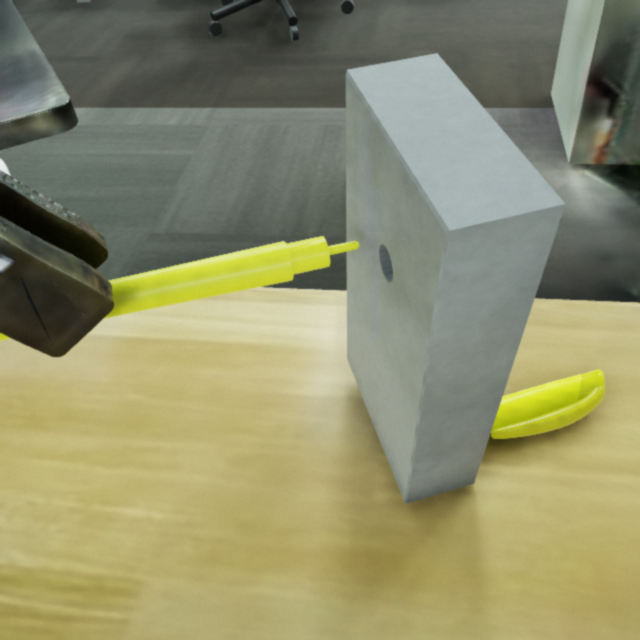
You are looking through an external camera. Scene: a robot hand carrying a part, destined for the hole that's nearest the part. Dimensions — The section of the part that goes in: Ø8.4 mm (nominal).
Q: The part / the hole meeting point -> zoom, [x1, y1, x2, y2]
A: [250, 170, 430, 350]
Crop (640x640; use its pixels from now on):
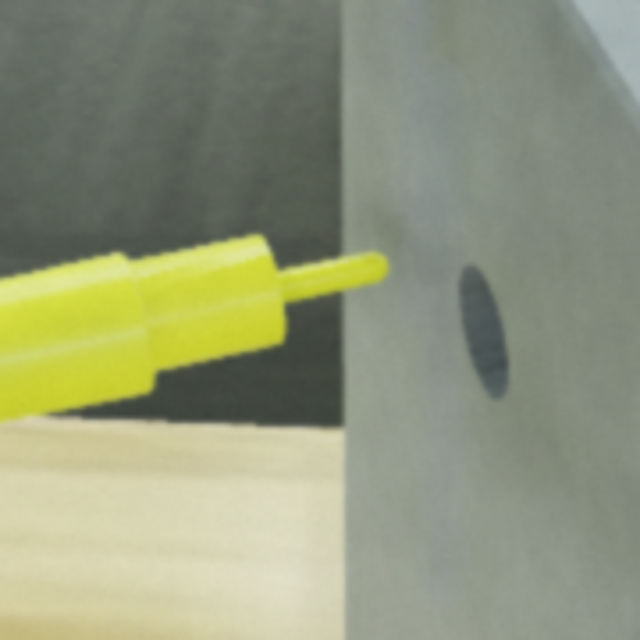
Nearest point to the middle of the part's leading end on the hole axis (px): [424, 346]
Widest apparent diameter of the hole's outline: 140 px
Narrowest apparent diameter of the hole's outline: 38 px
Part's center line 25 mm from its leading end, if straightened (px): [73, 335]
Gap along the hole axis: 4.7 mm
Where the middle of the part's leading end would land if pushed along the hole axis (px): [444, 251]
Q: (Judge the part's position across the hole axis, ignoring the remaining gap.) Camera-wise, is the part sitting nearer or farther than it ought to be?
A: farther
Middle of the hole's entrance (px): [483, 332]
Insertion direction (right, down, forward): [0.96, -0.24, 0.16]
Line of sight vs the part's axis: 74°
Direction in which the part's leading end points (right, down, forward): [0.96, -0.22, 0.19]
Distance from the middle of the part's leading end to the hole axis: 8.8 mm
